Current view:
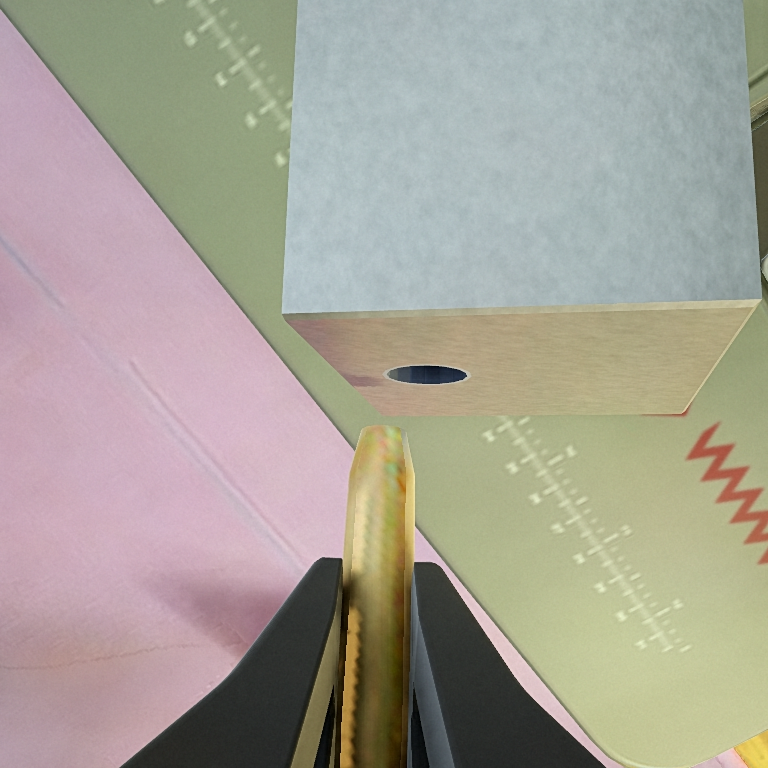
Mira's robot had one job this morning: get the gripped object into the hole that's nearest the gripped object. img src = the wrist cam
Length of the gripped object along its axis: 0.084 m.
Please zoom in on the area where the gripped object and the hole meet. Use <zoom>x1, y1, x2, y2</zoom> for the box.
<zoom>210, 290, 600, 680</zoom>
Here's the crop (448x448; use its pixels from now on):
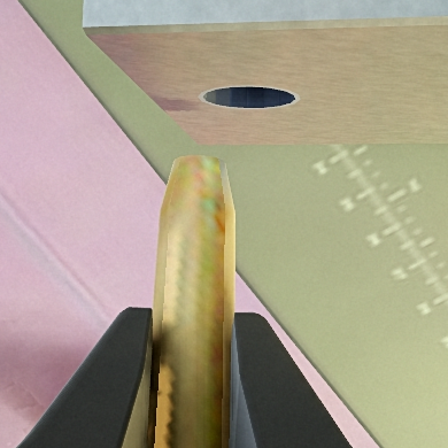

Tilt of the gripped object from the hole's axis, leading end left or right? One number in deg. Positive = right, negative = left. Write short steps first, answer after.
Leading end at (199,155)
30 mm back along its center line: (188,426)
If it were straight, that would be at (192,426)
The difference has a component of 3.3 px left
At about 9.27 px/mm, that's 3.3 / 9.27 = 0.4 mm
Its rear end leans asin(0.4 / 30) = 1° that way, so its leading end points right
=> 1

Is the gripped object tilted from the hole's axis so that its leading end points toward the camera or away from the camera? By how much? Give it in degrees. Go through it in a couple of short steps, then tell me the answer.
If it were straight, the gripped object would be seen about 80° from end-on
It's seen about 74° from end-on
Its rear end leans 80 - 74 = 6° toward the camera, so its leading end points away from the camera
=> Away, 6°

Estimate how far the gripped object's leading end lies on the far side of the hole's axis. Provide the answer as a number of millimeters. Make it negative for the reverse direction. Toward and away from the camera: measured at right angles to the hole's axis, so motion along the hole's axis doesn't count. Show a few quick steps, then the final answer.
Leading end at (199,155), hole at (249,97)
Gap along the axis ≈ 5.9 mm
Pushed straight in, it lands at (201,105)
Its miss has a component of 9.1 px away from the camera
Scale that way ≈ 1.93 px/mm
Offset = 9.1 / 1.93 = 4.7 mm
=> 4.7
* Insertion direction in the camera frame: [0.03, -0.98, 0.21]
